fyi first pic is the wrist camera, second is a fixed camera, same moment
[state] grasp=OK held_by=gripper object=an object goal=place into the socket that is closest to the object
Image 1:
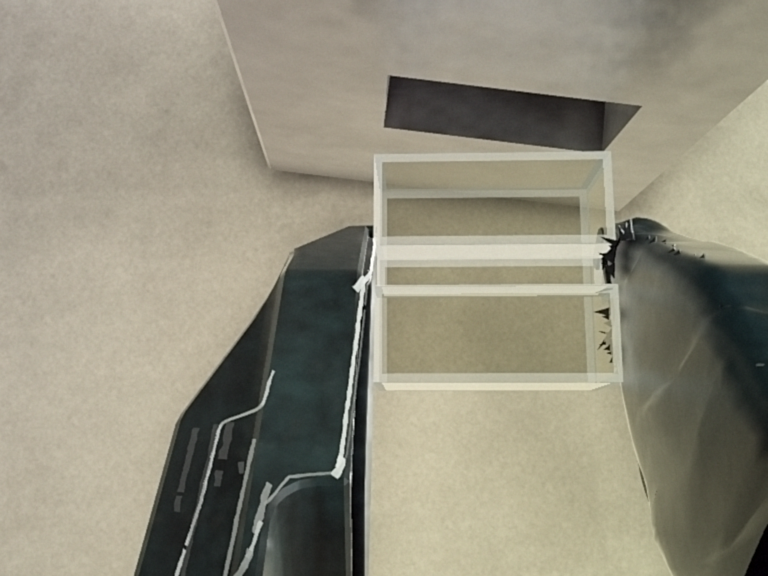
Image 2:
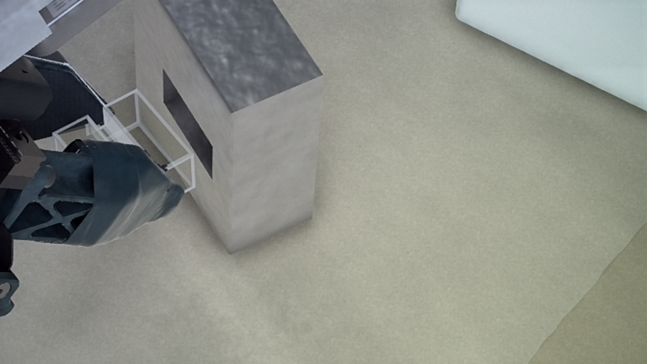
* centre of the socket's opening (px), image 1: (503, 117)
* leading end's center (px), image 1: (486, 172)
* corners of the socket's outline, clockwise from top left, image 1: (387, 74), (642, 105), (601, 153), (383, 127)
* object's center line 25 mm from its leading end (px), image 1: (491, 363)
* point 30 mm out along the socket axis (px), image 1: (481, 349)
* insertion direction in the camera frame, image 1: [0.11, -0.98, 0.18]
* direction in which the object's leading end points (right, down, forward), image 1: [0.00, -0.98, 0.19]
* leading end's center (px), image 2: (166, 137)
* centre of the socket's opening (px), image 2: (187, 123)
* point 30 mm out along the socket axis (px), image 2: (90, 164)
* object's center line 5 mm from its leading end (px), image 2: (151, 145)
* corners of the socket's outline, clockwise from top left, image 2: (162, 67), (212, 146), (212, 180), (163, 102)
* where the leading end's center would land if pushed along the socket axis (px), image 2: (186, 129)
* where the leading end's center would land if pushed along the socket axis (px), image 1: (491, 127)

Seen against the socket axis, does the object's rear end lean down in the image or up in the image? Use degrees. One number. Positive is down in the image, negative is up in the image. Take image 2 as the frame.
5

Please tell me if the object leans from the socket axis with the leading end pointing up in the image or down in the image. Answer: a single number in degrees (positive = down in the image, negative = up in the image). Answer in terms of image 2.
-5

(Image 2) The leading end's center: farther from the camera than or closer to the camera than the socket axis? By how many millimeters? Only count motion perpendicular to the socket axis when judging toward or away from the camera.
farther, 3.7 mm

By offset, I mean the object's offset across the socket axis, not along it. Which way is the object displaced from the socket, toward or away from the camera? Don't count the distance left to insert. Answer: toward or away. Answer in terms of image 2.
away

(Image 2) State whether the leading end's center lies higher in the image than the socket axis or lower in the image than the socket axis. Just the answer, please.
lower

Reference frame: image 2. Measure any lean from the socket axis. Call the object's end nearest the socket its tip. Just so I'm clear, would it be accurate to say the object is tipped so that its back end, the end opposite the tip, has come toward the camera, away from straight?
Yes

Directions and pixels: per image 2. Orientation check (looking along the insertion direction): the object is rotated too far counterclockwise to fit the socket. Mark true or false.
True

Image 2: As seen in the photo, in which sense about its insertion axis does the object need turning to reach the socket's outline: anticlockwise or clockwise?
clockwise

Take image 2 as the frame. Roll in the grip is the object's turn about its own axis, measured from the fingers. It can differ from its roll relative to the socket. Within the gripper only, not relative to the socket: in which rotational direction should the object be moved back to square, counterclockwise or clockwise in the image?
Clockwise

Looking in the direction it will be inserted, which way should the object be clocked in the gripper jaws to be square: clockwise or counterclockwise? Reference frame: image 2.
Clockwise
